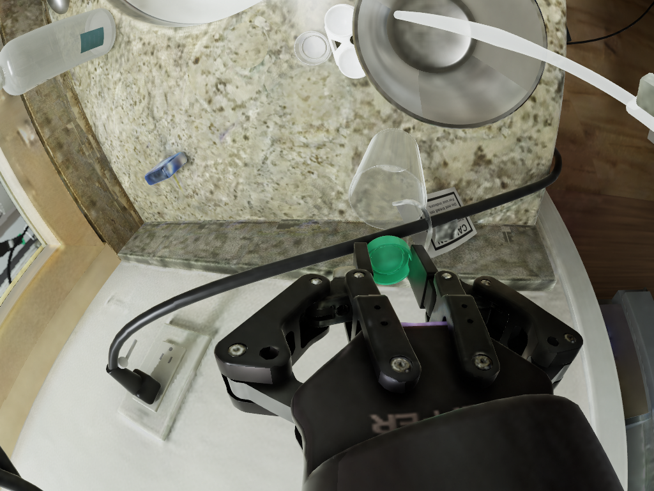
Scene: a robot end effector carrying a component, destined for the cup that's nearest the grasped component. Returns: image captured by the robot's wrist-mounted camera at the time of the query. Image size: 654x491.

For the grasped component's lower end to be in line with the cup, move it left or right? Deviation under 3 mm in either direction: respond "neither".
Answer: left

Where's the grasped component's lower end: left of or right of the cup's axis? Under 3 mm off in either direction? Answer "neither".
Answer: right

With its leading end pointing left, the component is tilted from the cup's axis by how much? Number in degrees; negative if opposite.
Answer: 12

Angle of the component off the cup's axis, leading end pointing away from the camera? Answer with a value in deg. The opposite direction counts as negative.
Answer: 13

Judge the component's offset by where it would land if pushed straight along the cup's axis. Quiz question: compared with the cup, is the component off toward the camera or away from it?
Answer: Away from it

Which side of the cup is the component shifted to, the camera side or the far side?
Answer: The far side, 16.3 mm.
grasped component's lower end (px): [386, 256]
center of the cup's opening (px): [387, 200]
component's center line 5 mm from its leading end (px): [387, 261]
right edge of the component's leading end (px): [410, 257]
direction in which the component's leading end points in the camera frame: [0.05, -0.54, 0.84]
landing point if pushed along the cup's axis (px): [391, 219]
